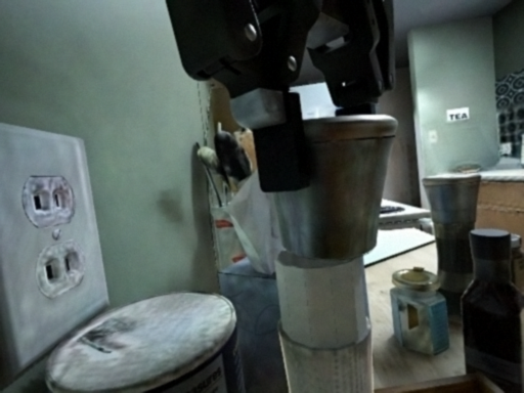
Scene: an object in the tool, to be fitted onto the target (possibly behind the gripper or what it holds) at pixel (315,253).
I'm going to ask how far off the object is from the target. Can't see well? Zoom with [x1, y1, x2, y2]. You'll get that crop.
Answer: [240, 90, 450, 300]
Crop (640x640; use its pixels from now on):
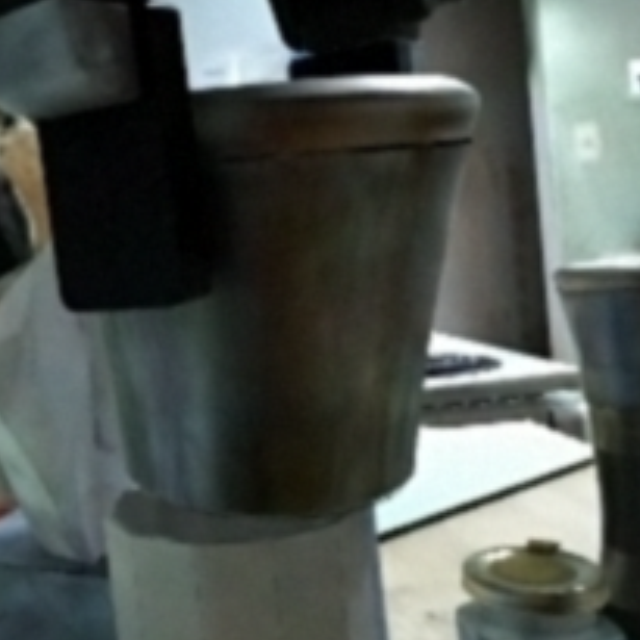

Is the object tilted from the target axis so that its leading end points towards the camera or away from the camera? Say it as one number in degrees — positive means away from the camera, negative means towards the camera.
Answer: 6

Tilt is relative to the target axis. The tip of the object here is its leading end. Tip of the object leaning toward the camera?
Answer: No

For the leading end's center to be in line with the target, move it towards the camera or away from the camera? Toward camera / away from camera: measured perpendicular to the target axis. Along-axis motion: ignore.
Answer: towards

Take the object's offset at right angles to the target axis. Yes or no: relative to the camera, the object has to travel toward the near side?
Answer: Yes

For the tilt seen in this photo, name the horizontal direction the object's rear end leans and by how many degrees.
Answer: Right, 4°

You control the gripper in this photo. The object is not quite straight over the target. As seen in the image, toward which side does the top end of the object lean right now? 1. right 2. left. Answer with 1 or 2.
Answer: 1

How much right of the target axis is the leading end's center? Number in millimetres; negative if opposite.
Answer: 6.3

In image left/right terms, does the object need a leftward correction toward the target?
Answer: Yes
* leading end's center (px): (263,461)
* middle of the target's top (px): (229,499)
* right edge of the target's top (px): (362,491)
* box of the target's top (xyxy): [105, 465, 363, 544]
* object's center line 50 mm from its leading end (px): (254,168)
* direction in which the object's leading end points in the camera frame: [0.07, 0.98, 0.19]
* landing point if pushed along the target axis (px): (266,487)
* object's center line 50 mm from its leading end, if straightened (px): (233,171)
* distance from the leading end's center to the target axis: 8.5 mm
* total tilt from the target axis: 7°
